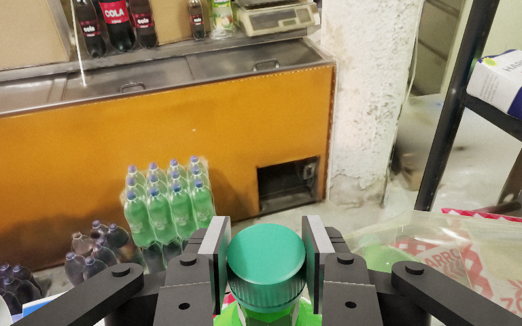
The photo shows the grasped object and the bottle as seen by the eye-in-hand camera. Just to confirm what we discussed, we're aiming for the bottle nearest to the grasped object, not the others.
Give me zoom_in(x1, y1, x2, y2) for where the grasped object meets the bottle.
zoom_in(210, 196, 340, 326)
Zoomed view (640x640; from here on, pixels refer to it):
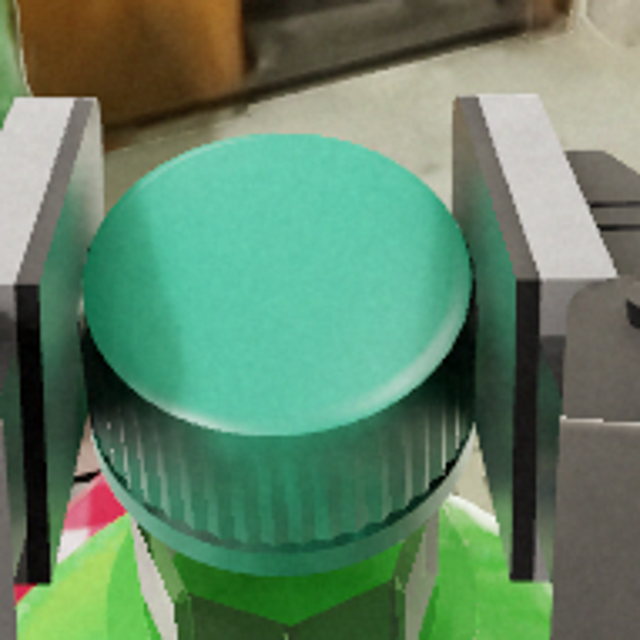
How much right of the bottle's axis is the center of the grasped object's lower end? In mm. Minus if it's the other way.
0
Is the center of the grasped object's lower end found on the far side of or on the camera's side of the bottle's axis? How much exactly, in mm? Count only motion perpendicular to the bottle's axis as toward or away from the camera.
far side, 2 mm
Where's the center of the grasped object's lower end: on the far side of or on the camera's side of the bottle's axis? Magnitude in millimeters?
far side, 2 mm
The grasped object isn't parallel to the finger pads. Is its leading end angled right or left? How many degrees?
right, 2°
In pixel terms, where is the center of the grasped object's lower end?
(283, 400)
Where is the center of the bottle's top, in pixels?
(284, 495)
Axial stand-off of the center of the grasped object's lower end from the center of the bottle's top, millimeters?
11 mm
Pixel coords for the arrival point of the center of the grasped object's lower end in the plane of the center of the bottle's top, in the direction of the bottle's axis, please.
(288, 479)
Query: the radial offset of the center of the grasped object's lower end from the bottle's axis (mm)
2 mm
